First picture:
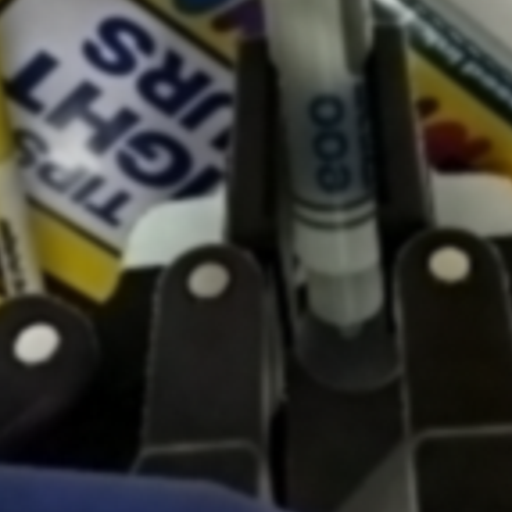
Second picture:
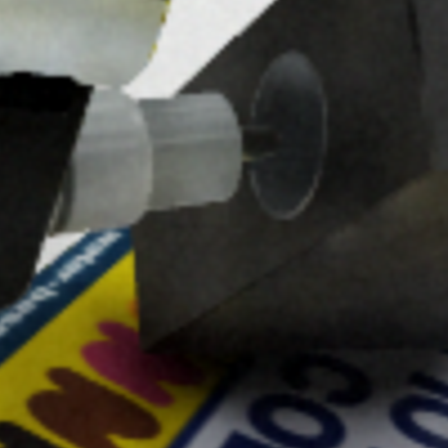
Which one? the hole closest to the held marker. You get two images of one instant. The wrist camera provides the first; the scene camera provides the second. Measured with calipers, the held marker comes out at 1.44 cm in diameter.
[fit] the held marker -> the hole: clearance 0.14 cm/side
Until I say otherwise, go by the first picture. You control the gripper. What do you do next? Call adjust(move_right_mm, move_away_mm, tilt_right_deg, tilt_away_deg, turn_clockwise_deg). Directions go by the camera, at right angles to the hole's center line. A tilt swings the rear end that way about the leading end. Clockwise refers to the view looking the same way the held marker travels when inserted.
adjust(0.4, -0.4, 6, -7, 0)
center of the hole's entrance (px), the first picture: (352, 339)
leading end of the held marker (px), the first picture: (350, 334)
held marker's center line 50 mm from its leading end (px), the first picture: (322, 64)
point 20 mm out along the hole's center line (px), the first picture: (355, 251)
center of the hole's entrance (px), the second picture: (285, 135)
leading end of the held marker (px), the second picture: (280, 139)
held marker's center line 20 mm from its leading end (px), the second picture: (111, 158)
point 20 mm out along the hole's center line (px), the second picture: (114, 123)
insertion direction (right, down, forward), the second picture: [0.85, 0.08, 0.52]
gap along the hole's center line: 0.7 mm
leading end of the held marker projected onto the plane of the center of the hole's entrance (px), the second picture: (285, 140)
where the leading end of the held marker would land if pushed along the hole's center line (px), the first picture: (350, 337)
